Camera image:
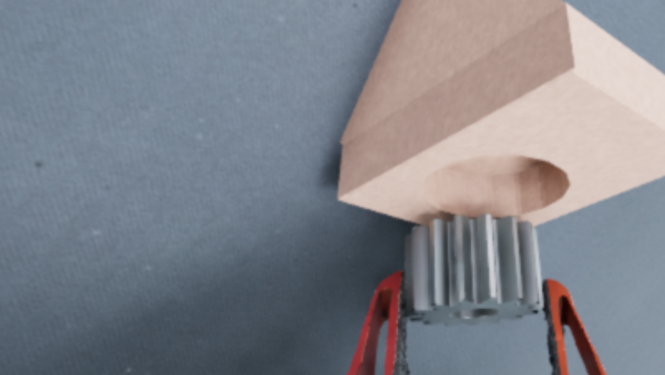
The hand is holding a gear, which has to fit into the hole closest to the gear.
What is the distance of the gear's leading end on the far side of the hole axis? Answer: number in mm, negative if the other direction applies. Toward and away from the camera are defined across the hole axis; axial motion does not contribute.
+29
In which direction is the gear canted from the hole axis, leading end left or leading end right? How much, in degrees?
1° left
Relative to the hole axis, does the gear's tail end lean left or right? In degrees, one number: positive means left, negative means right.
-1
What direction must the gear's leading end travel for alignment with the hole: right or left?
Right
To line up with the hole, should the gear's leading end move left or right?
Right
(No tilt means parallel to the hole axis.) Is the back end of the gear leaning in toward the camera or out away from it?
away
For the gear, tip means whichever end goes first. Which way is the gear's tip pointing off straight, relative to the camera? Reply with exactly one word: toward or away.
toward
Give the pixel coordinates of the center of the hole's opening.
(495, 189)
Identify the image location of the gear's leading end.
(471, 234)
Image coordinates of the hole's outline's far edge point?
(495, 217)
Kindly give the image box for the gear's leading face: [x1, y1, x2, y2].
[405, 213, 535, 252]
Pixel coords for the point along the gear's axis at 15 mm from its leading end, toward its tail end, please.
(473, 280)
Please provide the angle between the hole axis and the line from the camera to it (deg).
66
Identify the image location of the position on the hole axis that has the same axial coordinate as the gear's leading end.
(496, 197)
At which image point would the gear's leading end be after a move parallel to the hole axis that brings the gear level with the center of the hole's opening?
(471, 226)
